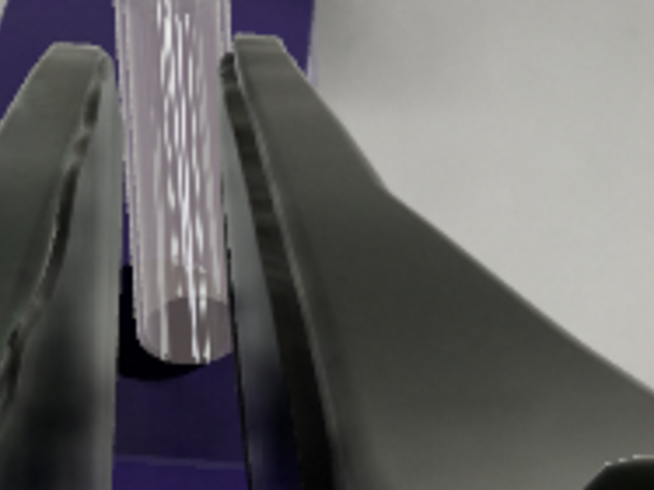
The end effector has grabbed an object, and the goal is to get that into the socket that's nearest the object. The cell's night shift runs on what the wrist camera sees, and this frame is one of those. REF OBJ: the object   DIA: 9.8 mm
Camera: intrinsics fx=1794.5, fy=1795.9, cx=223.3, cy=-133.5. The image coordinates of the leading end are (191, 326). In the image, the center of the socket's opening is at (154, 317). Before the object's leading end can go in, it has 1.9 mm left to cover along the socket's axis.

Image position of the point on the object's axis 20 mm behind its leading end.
(180, 138)

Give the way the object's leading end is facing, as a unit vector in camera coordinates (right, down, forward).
[0.04, 0.90, 0.43]

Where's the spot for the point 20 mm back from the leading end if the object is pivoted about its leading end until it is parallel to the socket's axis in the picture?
(184, 159)

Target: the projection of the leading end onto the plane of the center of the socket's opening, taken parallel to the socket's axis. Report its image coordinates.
(192, 341)

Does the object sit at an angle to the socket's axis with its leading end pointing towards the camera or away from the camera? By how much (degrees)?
8° towards

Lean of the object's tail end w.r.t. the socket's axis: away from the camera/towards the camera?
away

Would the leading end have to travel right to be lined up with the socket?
no

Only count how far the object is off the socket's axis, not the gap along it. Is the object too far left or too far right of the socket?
right

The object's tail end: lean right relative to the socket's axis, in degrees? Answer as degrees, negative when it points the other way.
-1

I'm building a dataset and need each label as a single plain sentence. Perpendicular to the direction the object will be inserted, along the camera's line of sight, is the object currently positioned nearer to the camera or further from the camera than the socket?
It is positioned nearer to the camera.

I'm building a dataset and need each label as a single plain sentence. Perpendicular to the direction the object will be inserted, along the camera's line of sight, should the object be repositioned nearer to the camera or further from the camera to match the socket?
It should be repositioned further from the camera.

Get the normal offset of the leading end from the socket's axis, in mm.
4

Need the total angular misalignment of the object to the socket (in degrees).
8
